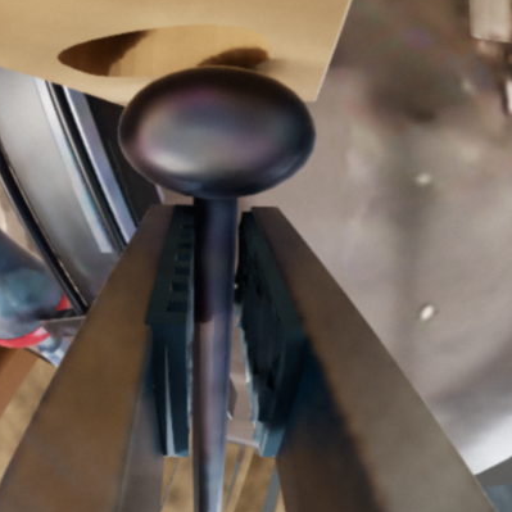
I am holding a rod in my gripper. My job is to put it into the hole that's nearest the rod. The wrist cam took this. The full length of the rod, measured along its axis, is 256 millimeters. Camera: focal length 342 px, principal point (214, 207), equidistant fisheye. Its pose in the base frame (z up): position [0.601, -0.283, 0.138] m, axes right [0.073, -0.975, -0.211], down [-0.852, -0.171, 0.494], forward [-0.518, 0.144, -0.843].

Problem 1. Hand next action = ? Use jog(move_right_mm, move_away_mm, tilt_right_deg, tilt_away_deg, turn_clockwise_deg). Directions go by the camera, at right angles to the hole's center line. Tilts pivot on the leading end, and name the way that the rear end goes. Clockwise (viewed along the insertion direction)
jog(-11.0, -5.4, 1, 0, 0)
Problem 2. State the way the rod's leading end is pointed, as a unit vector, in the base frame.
[0.91, 0.13, -0.39]
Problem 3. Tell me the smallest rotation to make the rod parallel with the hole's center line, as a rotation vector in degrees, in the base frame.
[0, 0, 1]
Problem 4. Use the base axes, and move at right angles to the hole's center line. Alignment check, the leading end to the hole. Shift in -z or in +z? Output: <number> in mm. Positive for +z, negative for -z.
8
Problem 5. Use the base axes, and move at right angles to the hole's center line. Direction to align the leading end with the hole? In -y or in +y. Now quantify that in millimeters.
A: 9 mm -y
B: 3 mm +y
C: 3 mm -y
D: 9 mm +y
D
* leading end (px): (217, 71)
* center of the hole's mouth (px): (161, 55)
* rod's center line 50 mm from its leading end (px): (211, 308)
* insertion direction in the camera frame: [0.01, -0.99, -0.12]
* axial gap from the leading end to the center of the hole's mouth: 1 mm
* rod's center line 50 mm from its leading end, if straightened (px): (215, 309)
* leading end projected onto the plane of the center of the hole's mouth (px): (217, 64)
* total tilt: 1 degree
